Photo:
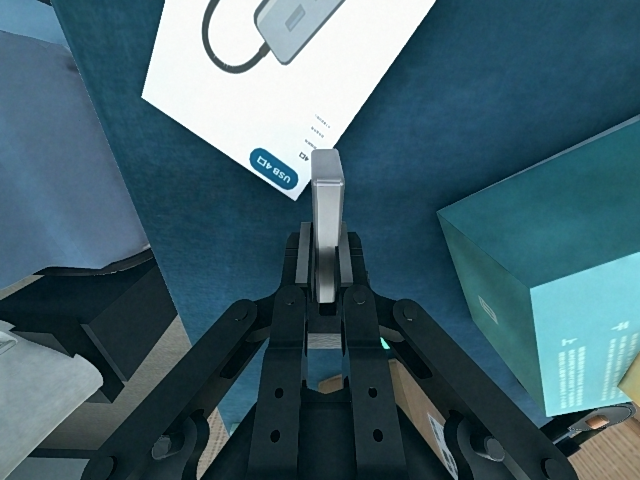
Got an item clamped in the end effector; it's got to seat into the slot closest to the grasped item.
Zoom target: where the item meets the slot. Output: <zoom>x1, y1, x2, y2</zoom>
<zoom>250, 140, 460, 350</zoom>
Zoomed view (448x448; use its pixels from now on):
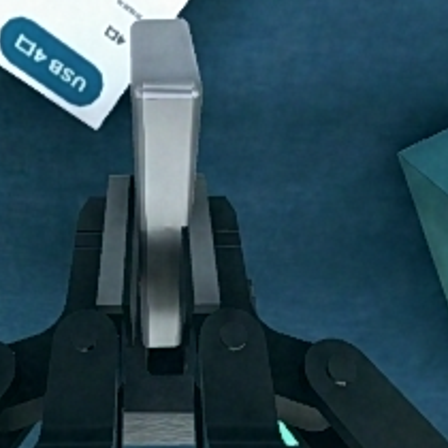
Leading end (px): (159, 311)
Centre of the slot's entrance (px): (165, 332)
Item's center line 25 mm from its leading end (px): (160, 267)
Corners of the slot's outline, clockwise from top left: (146, 295), (182, 295), (187, 374), (145, 374)
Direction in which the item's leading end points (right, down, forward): [0.01, 0.68, 0.73]
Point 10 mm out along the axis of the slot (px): (165, 317)
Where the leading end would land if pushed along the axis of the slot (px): (159, 315)
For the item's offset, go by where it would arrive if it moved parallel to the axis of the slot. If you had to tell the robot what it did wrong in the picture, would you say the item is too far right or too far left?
I'd say it's too far left.
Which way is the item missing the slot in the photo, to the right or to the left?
It's missing it to the left.
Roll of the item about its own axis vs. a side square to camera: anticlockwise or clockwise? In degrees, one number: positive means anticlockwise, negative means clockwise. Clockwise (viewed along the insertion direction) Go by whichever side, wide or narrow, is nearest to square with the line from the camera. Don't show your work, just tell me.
4
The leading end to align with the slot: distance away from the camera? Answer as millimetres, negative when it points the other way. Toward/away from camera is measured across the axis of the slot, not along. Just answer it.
-6.3
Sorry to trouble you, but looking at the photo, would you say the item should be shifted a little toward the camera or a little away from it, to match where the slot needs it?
toward
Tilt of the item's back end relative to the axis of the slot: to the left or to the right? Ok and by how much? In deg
Right, 1°
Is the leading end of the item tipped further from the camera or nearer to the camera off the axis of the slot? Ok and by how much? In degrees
Nearer, 1°
